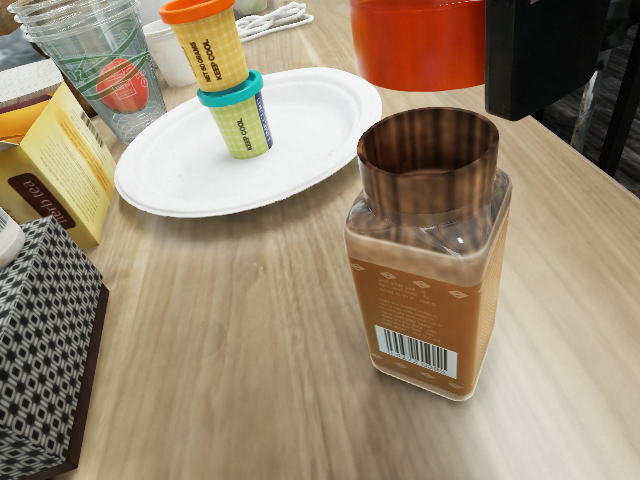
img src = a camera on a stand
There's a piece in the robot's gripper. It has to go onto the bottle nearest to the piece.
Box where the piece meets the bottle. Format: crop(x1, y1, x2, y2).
crop(320, 0, 610, 290)
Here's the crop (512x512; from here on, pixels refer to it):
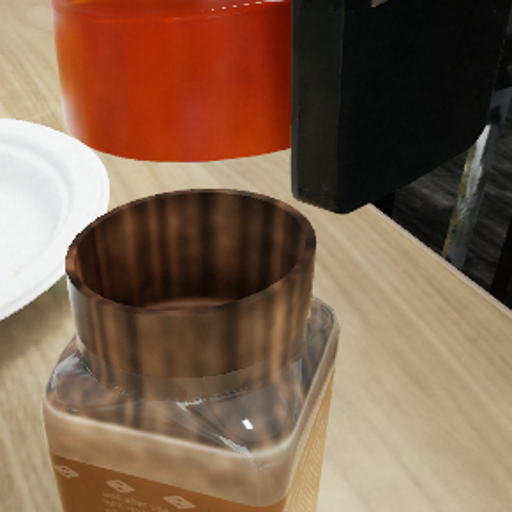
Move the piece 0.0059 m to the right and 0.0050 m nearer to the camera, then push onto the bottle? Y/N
No. That move goes the wrong way. Shift the piece 0.0059 m to the left and 0.0050 m nearer to the camera. Then push it straight on.
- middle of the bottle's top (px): (184, 245)
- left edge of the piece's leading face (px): (65, 112)
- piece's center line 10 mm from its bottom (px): (225, 10)
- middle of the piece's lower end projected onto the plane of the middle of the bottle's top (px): (224, 225)
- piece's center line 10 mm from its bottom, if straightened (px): (225, 10)
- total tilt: 0°
